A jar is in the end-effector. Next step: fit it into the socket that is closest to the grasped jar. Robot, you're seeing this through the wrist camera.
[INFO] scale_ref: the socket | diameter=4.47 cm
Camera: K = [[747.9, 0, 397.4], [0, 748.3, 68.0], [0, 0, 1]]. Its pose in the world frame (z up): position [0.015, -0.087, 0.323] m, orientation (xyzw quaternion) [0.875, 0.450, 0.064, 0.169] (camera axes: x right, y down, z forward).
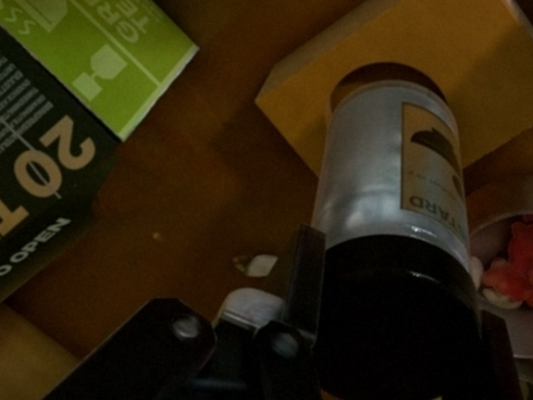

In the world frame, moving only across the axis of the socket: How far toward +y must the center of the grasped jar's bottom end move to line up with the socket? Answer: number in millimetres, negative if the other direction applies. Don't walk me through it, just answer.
-3

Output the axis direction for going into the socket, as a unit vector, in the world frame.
[0.00, 0.00, -1.00]

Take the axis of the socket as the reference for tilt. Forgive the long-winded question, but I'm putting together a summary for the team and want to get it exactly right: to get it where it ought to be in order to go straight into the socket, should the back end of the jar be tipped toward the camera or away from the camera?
Toward

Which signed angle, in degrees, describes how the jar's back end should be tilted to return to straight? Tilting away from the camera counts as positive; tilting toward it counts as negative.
-7°

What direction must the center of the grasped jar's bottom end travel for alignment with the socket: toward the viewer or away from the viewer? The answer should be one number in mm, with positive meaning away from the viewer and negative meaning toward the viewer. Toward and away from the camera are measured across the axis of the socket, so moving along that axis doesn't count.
2

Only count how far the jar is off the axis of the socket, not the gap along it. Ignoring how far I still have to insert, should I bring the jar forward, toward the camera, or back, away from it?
I should bring it back.

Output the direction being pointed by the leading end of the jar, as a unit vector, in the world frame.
[-0.11, 0.05, -0.99]

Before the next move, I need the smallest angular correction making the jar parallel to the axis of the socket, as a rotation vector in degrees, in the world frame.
[-3, -6, 0]

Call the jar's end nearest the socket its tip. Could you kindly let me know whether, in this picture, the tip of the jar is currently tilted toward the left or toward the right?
The tip is tilted toward the left.

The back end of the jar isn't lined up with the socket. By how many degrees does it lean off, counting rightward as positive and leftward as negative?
+2°

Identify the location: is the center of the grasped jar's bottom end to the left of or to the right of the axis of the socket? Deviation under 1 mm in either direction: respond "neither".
right

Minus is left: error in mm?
2 mm
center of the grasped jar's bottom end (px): [392, 134]
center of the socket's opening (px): [387, 120]
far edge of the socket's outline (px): [380, 175]
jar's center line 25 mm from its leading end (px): [391, 178]
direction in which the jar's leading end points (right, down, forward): [0.01, -0.46, 0.89]
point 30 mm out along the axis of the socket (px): [382, 159]
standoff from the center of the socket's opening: 16 mm
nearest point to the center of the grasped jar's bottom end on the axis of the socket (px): [384, 140]
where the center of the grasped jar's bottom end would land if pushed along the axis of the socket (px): [394, 115]
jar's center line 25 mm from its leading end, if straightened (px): [388, 169]
